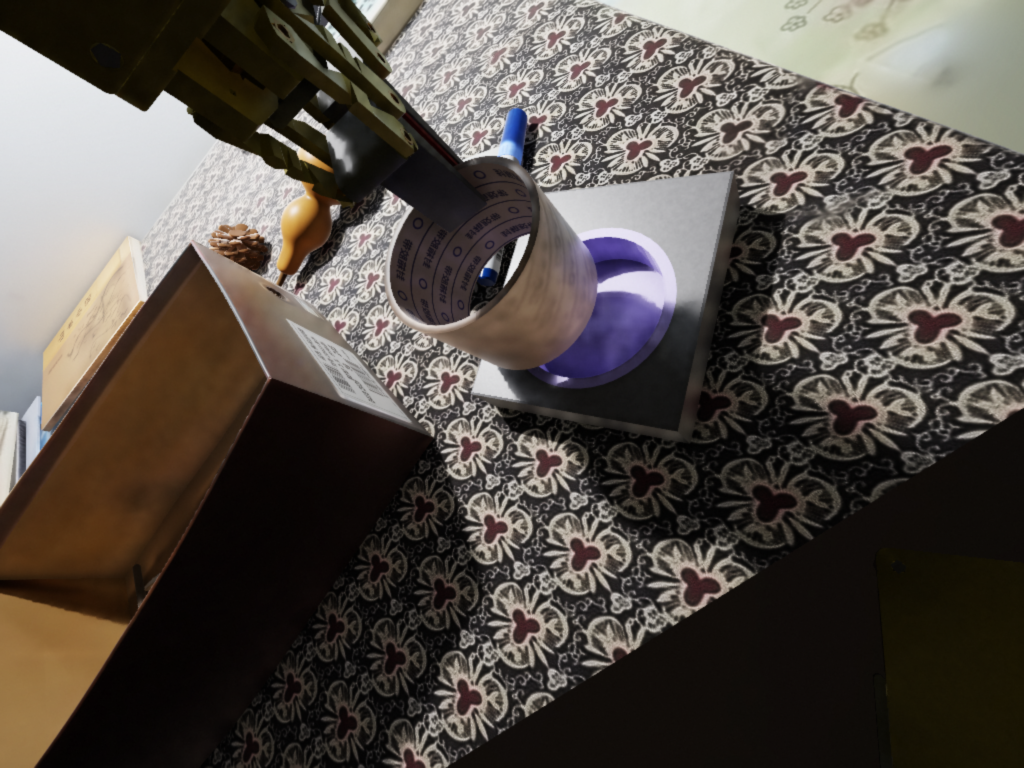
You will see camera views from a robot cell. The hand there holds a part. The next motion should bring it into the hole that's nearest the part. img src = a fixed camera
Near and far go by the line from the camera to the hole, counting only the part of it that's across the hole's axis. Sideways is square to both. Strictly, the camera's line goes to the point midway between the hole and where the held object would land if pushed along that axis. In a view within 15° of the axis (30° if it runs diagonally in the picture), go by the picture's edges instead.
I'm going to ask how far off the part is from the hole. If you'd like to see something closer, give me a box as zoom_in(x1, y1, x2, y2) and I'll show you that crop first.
zoom_in(410, 110, 740, 440)
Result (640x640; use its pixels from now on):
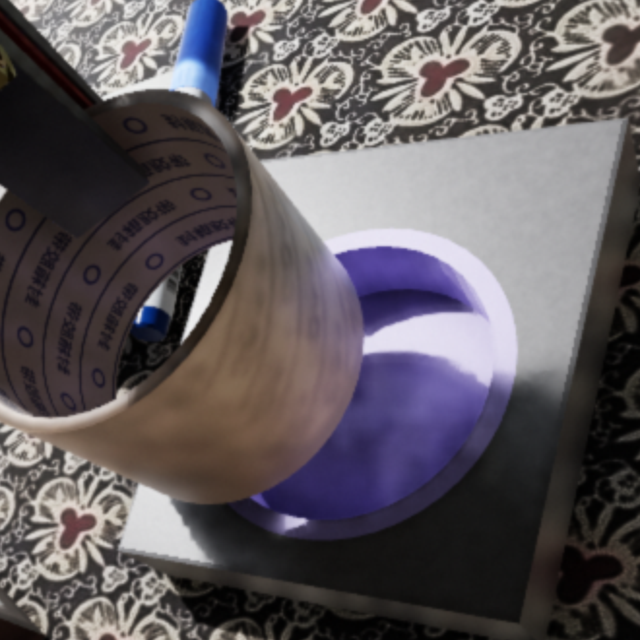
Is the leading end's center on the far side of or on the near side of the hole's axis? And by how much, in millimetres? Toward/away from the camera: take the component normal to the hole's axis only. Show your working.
Leading end at x=225, y=362, hole at x=340, y=379
Gap along the axis ≈ 15.3 mm
Pushed straight in, it lands at x=252, y=387
Its miss has a component of 56.9 px to the far side
Scale that way ≈ 2.91 px/mm
Offset = 56.9 / 2.91 = 19.6 mm
=> Far side, 19.6 mm
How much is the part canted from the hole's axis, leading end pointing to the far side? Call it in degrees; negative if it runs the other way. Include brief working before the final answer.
If it were straight, the part would be seen about 41° from end-on
It's seen about 37° from end-on
Its top leans 41 - 37 = 4° to the near side, so its leading end points to the far side
=> 4
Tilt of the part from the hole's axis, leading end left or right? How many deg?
Right, 3°
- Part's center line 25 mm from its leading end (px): x=176, y=325
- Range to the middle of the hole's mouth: 25.1 cm
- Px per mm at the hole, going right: 3.8
